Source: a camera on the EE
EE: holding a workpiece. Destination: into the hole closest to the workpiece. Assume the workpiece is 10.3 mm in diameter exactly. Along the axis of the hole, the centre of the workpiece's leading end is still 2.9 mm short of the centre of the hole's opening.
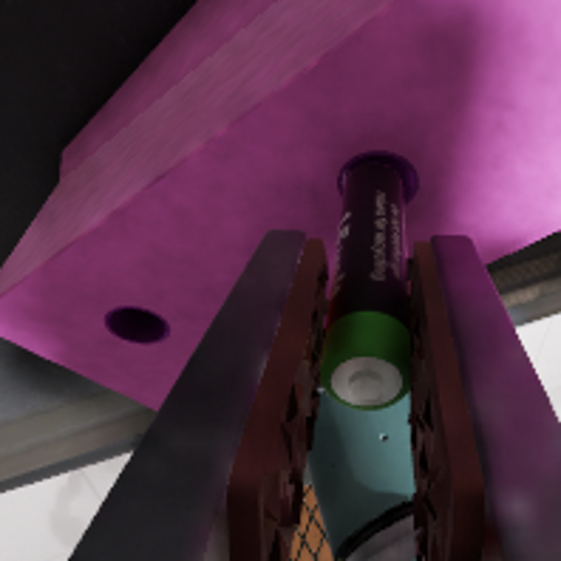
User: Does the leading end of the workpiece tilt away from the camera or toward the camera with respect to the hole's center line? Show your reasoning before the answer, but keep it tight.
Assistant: Leading end at [373, 187]
30 mm back along its center line: [369, 300]
If it were straight, that would be at [374, 330]
The difference has a component of 25.9 px toward the camera
At about 4.65 px/mm, that's 25.9 / 4.65 = 5.6 mm
Its rear end leans asin(5.6 / 30) = 11° that way, so its leading end points away from the camera
Answer: away
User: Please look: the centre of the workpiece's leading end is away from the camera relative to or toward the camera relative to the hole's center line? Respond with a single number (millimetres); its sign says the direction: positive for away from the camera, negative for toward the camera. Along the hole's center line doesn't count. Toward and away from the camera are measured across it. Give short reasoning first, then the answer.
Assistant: Leading end at [373, 187], hole at [378, 183]
Gap along the axis ≈ 2.9 mm
Pushed straight in, it lands at [373, 176]
Its miss has a component of 7.1 px toward the camera
Scale that way ≈ 4.3 px/mm
Offset = 7.1 / 4.3 = 1.7 mm
Answer: -1.7
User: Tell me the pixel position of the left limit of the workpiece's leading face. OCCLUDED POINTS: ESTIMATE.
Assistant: [344, 187]
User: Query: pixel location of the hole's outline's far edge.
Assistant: [378, 210]
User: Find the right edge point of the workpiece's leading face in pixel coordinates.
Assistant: [402, 187]
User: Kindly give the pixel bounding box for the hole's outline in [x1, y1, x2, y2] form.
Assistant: [342, 154, 413, 210]
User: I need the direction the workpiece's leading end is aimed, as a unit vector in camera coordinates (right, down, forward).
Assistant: [0.01, -0.51, 0.86]
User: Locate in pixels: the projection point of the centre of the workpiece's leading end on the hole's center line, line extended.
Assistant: [378, 194]
